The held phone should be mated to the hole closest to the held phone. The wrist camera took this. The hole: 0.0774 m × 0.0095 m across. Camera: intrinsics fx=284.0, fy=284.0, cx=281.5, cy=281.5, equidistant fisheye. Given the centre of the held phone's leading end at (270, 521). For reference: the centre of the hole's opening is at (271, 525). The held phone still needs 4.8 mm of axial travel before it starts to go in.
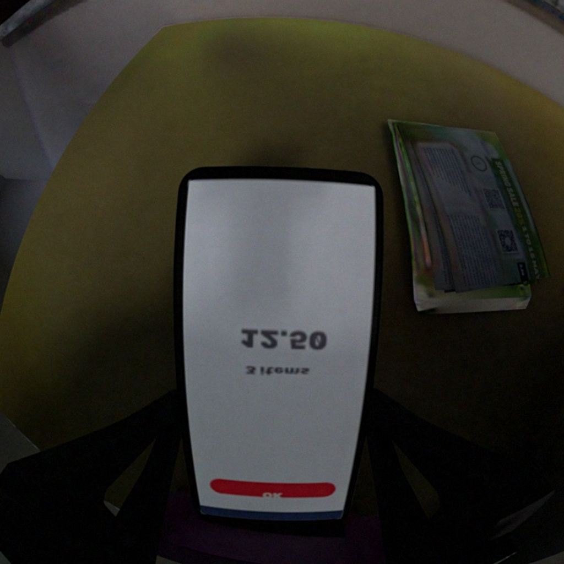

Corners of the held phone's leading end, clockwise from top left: (206, 509), (336, 514), (338, 525), (203, 520)
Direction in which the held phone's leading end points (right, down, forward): [-0.03, 1.00, 0.04]
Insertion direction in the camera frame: [-0.04, 0.97, 0.22]
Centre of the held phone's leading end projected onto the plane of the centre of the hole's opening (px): (270, 525)
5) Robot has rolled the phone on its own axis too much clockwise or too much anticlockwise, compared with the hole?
anticlockwise
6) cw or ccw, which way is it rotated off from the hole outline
ccw
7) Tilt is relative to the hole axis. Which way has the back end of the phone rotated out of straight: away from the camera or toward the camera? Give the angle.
Away from the camera, 10°
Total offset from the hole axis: 0.3 mm
